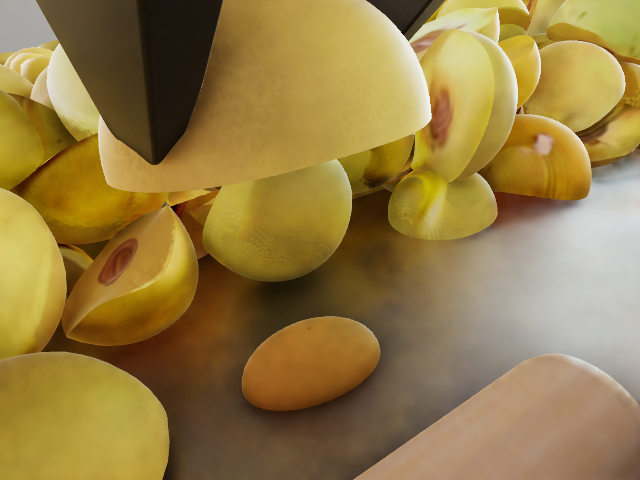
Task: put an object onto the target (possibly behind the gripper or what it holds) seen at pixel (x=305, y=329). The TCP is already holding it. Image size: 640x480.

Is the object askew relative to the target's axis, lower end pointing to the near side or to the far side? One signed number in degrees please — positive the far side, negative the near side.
4
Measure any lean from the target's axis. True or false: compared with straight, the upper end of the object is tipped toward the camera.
True
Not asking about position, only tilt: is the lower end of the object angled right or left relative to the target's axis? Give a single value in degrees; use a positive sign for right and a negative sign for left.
1
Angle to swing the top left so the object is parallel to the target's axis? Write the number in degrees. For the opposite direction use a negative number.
-1
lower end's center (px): [276, 137]
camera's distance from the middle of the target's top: 10.5 cm
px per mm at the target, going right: 3.6
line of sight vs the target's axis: 54°
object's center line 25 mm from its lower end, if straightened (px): [250, 7]
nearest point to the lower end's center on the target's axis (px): [265, 138]
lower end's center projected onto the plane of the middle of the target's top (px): [313, 328]
